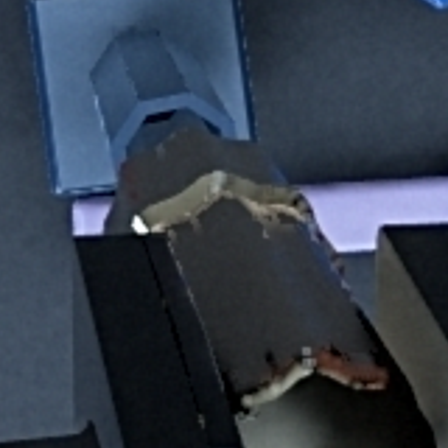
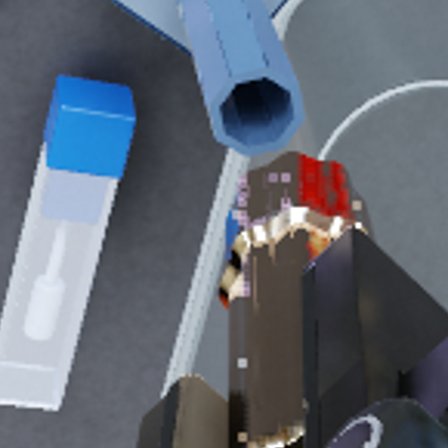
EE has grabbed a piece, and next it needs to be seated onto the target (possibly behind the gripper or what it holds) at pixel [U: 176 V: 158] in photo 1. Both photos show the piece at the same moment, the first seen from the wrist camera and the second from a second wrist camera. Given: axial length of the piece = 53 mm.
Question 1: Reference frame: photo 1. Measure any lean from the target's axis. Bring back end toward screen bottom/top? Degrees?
Toward screen top, 6°
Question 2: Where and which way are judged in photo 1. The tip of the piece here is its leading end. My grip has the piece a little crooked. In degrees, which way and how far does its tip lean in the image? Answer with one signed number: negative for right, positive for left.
4°
